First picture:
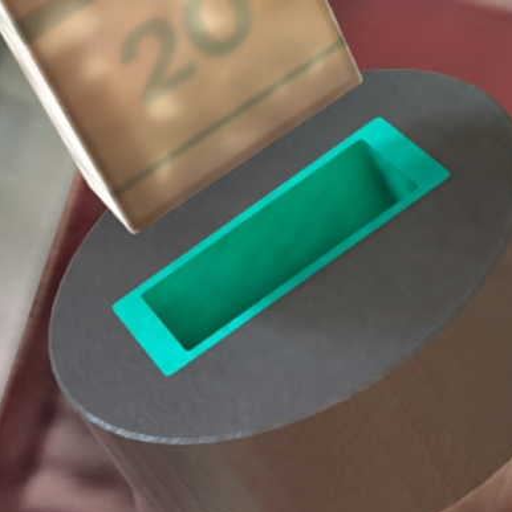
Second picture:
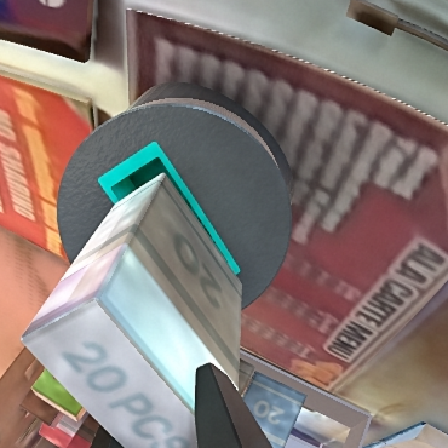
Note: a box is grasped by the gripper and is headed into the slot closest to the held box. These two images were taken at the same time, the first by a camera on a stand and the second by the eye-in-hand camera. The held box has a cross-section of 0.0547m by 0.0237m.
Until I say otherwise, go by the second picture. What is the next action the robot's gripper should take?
Swing the box's rear end 3° towards the camera, pivoting on its leading end. Shift the box 6 mm left and 3 mm away from the camera. Then guide it straight in.
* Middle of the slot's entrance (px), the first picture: (276, 242)
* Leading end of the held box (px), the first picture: (224, 134)
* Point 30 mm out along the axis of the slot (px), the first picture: (212, 134)
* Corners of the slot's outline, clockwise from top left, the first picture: (139, 295), (361, 137), (419, 186), (187, 352)
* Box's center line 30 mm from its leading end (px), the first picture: (164, 18)
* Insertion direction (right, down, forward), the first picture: [0.46, 0.68, 0.57]
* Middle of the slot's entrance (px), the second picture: (170, 225)
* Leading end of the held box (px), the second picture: (180, 245)
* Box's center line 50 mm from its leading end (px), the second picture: (157, 319)
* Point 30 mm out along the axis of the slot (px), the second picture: (159, 252)
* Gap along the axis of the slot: 24 mm
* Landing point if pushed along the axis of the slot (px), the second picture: (186, 223)
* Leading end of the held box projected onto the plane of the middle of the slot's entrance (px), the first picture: (275, 220)

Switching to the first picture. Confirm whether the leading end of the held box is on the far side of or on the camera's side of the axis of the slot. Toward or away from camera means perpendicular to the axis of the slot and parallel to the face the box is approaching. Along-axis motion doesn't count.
Far side

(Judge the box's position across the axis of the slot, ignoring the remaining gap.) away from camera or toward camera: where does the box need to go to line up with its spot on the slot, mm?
toward camera, 7 mm
